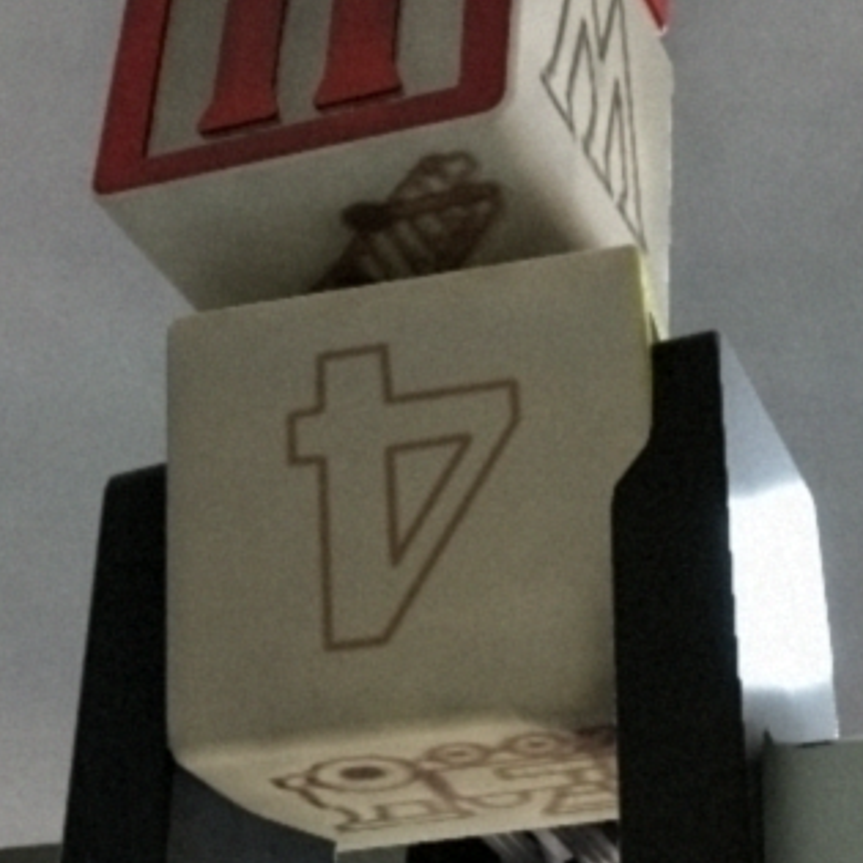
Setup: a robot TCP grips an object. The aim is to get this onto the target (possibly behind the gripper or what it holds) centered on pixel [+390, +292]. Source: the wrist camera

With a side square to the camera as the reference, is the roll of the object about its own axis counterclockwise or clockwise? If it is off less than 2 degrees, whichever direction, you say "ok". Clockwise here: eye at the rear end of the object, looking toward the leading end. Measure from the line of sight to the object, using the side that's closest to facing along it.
counterclockwise

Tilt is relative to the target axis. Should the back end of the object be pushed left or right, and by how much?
Left, 7°

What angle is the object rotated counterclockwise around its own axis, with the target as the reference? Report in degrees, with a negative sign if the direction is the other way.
-10

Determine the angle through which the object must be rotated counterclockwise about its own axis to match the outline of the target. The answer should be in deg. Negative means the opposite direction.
10

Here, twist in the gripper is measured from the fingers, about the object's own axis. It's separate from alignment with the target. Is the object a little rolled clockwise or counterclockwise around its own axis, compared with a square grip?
clockwise

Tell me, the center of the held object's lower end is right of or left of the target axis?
right

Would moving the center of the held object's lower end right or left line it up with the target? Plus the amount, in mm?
4 mm left

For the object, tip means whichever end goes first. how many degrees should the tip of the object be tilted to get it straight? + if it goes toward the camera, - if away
-6°

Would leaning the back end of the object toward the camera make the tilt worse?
No
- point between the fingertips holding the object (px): [462, 471]
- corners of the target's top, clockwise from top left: [81, 203], [509, 111], [668, 373], [297, 435]
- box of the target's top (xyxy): [81, 111, 668, 435]
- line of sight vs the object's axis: 64 degrees
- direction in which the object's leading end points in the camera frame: [-0.07, -0.92, 0.39]
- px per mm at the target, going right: 14.7
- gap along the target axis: 5 mm
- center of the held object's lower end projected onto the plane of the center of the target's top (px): [455, 301]
